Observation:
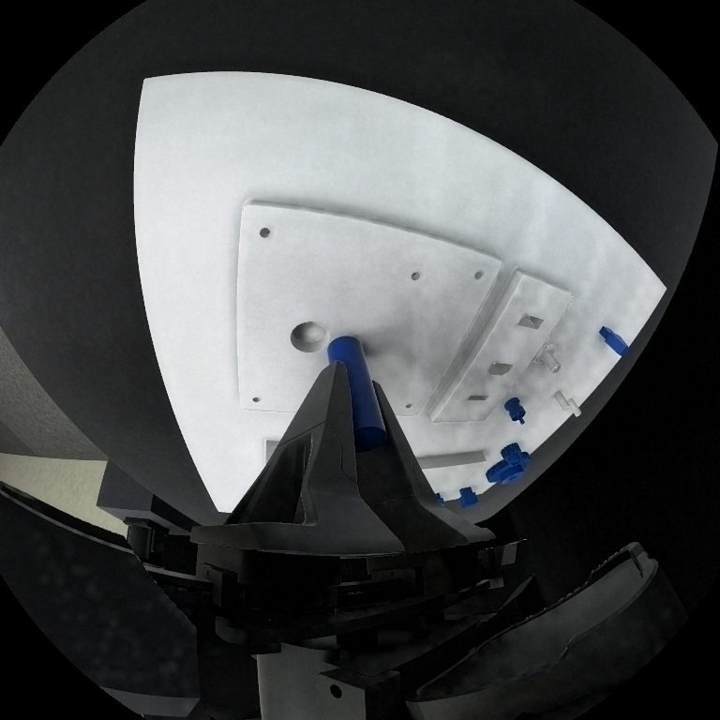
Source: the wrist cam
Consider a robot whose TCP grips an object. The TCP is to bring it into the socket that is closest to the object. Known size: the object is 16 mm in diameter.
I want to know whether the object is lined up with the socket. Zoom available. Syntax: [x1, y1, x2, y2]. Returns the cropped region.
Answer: [250, 300, 430, 480]
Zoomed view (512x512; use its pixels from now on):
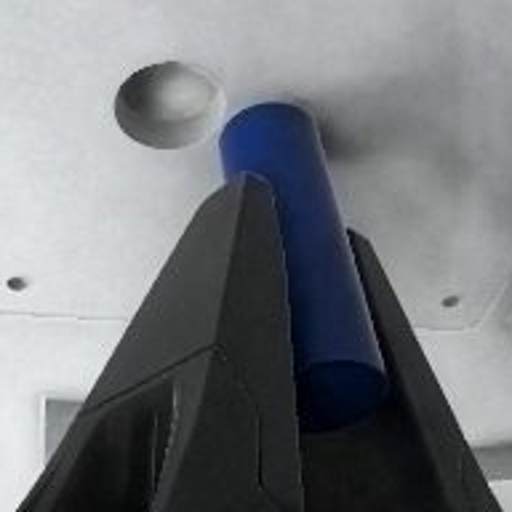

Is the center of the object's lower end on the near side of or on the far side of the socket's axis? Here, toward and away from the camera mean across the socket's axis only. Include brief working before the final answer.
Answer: Leading end at (268, 140), socket at (169, 108)
Gap along the axis ≈ 2.5 mm
Pushed straight in, it lands at (266, 130)
Its miss has a component of 34.1 px to the far side
Scale that way ≈ 4.85 px/mm
Offset = 34.1 / 4.85 = 7.0 mm
Final answer: far side

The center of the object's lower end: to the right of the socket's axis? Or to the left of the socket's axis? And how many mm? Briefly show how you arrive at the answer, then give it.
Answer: Leading end at (268, 140), socket at (169, 108)
Gap along the axis ≈ 2.5 mm
Pushed straight in, it lands at (266, 130)
Its miss has a component of 93.3 px right
Scale that way ≈ 6.28 px/mm
Offset = 93.3 / 6.28 = 14.9 mm
Final answer: right, 14.9 mm

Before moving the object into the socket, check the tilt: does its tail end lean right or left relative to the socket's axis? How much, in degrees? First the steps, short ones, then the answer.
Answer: Leading end at (268, 140)
30 mm back along its center line: (298, 283)
If it were straight, that would be at (296, 285)
The difference has a component of 1.9 px right
At about 7.43 px/mm, that's 1.9 / 7.43 = 0.3 mm
Its tail end leans asin(0.3 / 30) = 1° that way, so its leading end points left
Final answer: right, 1°

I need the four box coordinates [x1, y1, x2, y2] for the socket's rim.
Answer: [115, 63, 223, 149]

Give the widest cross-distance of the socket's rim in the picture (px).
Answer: 109 px

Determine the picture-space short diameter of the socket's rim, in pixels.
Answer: 86 px

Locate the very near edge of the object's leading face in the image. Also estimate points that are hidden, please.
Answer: (265, 100)

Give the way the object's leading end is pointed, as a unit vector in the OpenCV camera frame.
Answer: [-0.17, -0.66, 0.73]

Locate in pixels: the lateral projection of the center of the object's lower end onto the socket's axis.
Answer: (170, 118)

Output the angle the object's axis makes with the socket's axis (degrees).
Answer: 1°

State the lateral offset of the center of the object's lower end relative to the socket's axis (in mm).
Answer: 16.4 mm
